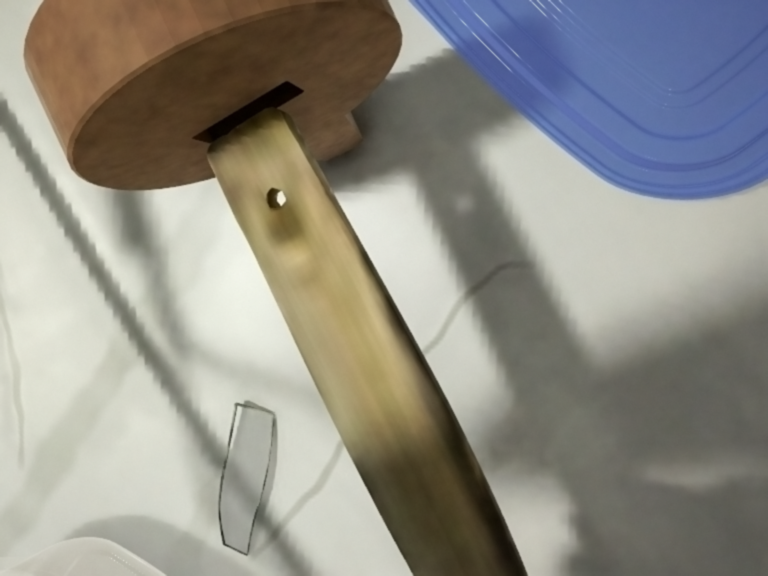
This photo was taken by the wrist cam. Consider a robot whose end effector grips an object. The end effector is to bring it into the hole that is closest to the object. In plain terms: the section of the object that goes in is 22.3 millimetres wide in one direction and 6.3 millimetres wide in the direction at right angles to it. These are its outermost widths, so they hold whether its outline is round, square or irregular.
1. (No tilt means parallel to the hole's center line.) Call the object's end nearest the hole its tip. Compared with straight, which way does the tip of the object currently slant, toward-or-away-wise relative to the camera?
Toward the camera

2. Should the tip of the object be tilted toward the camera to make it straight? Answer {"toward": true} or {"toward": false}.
{"toward": false}

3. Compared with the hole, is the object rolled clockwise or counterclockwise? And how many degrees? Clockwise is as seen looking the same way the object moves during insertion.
0°
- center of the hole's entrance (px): [248, 114]
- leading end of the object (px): [244, 125]
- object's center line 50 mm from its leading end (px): [334, 317]
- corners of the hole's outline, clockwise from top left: [190, 138], [286, 80], [305, 91], [215, 144]
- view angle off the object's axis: 72°
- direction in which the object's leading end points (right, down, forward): [-0.42, -0.91, -0.02]
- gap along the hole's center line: 1.8 mm
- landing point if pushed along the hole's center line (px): [240, 118]
